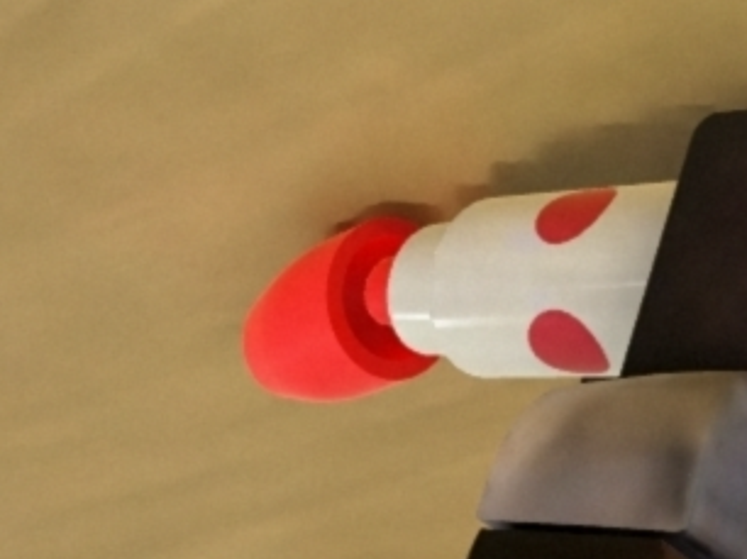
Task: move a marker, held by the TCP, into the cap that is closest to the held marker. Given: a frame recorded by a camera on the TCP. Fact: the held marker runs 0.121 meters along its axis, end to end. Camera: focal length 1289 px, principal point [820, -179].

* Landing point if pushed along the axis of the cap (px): [358, 300]
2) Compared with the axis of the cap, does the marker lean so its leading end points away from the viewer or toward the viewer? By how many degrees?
Toward, 1 deg
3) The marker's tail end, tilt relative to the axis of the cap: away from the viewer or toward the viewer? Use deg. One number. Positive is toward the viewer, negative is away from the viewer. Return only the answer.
-1
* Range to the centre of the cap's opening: 15.8 cm
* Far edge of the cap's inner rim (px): [440, 277]
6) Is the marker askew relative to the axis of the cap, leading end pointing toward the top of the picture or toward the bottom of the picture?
Up
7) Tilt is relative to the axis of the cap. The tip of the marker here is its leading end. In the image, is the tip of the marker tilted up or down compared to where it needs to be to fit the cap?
up
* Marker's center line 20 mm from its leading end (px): [527, 283]
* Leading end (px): [382, 290]
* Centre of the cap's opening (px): [394, 296]
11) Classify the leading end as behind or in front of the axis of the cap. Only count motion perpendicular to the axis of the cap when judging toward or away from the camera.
In front
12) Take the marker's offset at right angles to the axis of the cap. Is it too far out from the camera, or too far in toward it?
Too far in toward the camera, 5 mm.
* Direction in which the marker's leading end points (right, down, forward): [-0.87, 0.20, 0.46]
